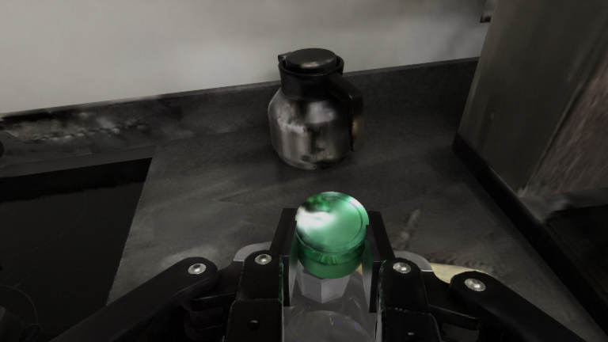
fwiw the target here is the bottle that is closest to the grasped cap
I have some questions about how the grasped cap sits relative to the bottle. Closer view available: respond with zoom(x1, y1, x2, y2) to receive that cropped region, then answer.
zoom(260, 200, 390, 330)
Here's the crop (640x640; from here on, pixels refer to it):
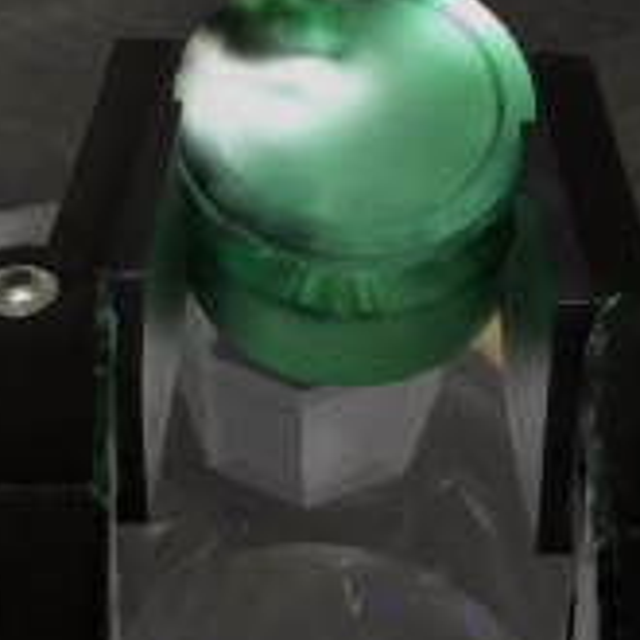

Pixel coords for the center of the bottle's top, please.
(306, 282)

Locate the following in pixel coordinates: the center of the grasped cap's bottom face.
(345, 227)

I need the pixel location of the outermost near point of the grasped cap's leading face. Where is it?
(347, 390)

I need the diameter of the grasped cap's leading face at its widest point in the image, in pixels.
341 px

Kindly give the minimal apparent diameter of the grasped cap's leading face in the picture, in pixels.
299 px

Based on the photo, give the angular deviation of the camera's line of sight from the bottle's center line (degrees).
36°

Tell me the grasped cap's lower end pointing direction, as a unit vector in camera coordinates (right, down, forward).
[0.04, 0.71, 0.71]

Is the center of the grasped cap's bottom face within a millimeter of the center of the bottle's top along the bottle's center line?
No

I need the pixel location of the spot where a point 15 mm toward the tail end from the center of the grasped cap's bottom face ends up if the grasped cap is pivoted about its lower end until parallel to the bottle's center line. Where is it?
(346, 113)

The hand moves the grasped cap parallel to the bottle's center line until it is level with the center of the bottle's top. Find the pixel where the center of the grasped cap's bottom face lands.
(345, 261)

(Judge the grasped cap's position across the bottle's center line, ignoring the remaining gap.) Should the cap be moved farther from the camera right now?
No

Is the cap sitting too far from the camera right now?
Yes

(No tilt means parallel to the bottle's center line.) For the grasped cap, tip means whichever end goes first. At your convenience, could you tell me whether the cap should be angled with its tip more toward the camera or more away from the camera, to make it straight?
Toward

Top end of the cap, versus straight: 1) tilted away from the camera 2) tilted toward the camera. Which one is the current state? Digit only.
2

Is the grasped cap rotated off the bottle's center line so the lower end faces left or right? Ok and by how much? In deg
0°

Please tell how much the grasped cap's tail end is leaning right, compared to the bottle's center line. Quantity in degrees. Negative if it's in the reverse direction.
0

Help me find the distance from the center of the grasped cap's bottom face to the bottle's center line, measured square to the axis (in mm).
4 mm
